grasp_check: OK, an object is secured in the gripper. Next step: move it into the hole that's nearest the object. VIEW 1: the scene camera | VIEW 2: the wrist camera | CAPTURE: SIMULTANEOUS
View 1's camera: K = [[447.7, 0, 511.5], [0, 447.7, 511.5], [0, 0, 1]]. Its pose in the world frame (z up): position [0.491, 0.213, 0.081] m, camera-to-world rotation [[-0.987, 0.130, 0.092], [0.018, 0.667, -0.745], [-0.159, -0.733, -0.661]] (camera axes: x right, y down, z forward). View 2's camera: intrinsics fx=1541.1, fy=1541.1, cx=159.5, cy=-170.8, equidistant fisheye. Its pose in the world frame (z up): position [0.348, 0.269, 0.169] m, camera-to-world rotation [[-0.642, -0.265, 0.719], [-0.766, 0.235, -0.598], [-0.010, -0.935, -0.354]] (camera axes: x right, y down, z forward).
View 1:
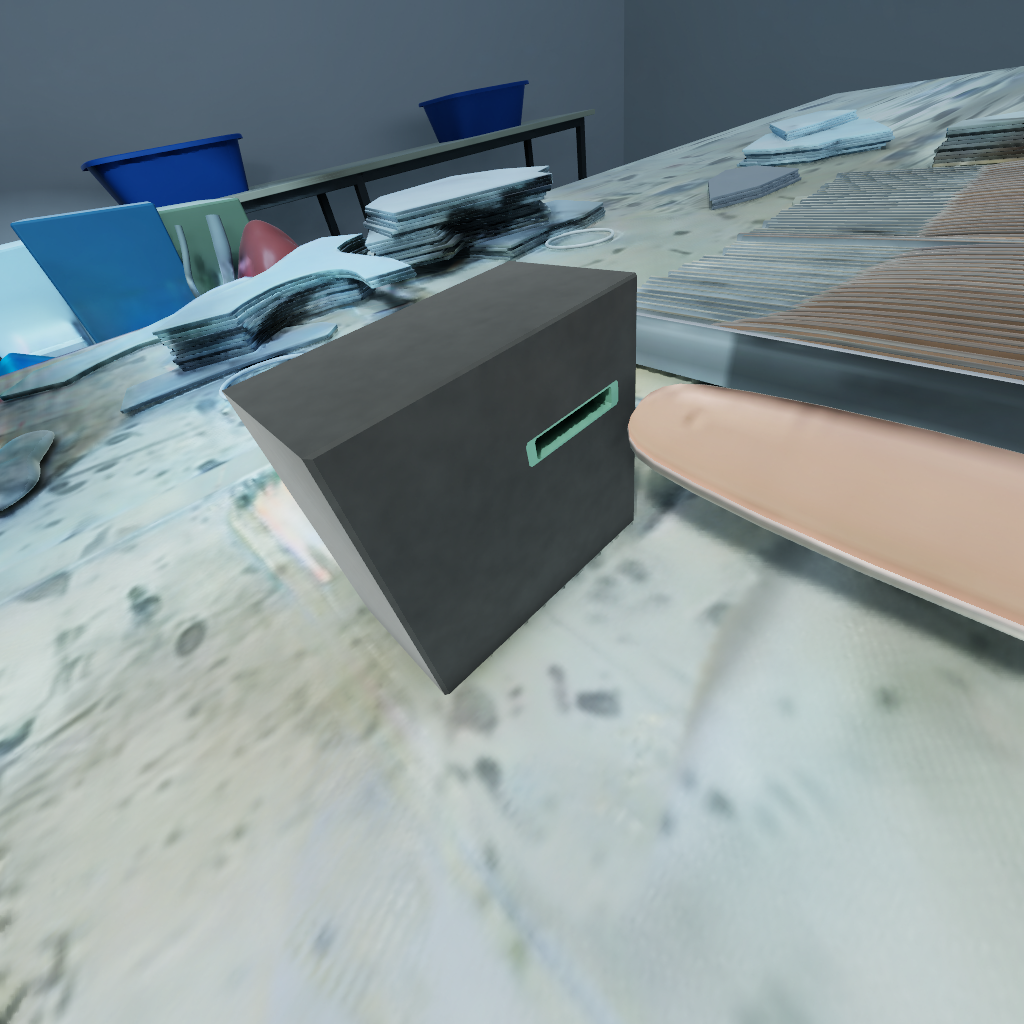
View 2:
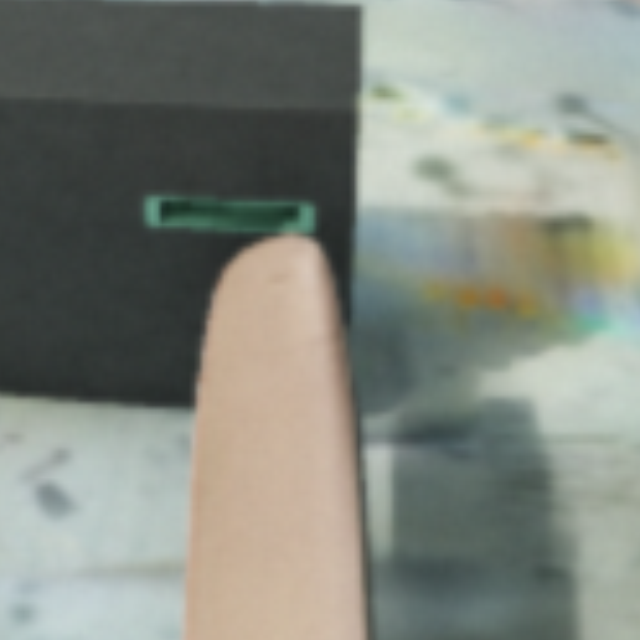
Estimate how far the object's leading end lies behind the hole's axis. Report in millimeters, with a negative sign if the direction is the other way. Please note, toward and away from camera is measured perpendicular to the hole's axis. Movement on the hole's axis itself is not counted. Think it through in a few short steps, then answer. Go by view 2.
View 2: leading end at (273, 247), hole at (230, 215)
View 1: leading end at (637, 413), hole at (575, 421)
Let g be the gap along the axis, d the offset away from view 2's camera, and s the offset to the right in view 2
s ≈ 6.8 mm
In view 2 it looks 3.5 mm out along the axis: 0.58 g + 0.82 d - 0.02 s = 3.5
In view 1 it looks -4.9 mm across the axis (down is positive): 0.83 d - 0.56 s = -4.9
Solving: g = 8.1 mm, d = -1.3 mm
=> -1.3

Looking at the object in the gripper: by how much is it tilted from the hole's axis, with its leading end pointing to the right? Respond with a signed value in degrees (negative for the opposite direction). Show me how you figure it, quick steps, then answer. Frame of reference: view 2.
Leading end at (273, 247)
50 mm back along its center line: (278, 519)
If it were straight, that would be at (241, 497)
The difference has a component of 40.6 px to the right
At about 8.66 px/mm, that's 40.6 / 8.66 = 4.7 mm
Its rear end leans asin(4.7 / 50) = 5° that way, so its leading end points to the left
=> -5

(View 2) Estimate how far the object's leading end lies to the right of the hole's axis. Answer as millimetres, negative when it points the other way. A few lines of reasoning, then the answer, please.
Leading end at (273, 247), hole at (230, 215)
Gap along the axis ≈ 8.1 mm
Pushed straight in, it lands at (277, 214)
Its miss has a component of 46.8 px to the right
Scale that way ≈ 6.86 px/mm
Offset = 46.8 / 6.86 = 6.8 mm
=> 6.8

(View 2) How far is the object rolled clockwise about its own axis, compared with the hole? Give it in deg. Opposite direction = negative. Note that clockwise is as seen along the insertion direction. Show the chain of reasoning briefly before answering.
Across its leading end, its midline runs from (239, 257) to (308, 236)
Matched to the hole, that would run from (236, 247) to (310, 246)
So it's rolled about 22° anticlockwise
=> -22

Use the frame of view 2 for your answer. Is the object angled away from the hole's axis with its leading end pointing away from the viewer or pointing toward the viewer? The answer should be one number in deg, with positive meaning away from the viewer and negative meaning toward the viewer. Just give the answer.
-4

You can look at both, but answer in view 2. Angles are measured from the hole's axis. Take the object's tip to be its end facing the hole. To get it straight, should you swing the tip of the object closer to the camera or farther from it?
farther

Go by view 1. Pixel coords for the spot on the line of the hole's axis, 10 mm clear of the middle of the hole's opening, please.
(622, 438)

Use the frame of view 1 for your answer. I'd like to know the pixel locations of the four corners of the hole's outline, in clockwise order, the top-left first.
(534, 440), (611, 385), (611, 405), (537, 460)

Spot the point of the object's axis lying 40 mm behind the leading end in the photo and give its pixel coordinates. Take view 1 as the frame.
(917, 505)

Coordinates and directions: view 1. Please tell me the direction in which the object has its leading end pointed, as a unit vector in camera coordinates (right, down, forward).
[-0.75, -0.41, 0.52]

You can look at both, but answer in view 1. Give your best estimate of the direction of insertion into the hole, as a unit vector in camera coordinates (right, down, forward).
[-0.68, -0.41, 0.61]

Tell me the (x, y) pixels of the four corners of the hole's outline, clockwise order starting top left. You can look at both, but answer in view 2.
(159, 200), (300, 206), (300, 230), (160, 223)

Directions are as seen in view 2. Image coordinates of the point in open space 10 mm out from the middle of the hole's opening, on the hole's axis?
(223, 255)

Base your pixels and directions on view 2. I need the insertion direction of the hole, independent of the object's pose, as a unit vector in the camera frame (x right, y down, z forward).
[0.13, -0.35, 0.93]

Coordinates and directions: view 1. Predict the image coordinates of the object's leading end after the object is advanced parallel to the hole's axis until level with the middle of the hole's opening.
(600, 401)
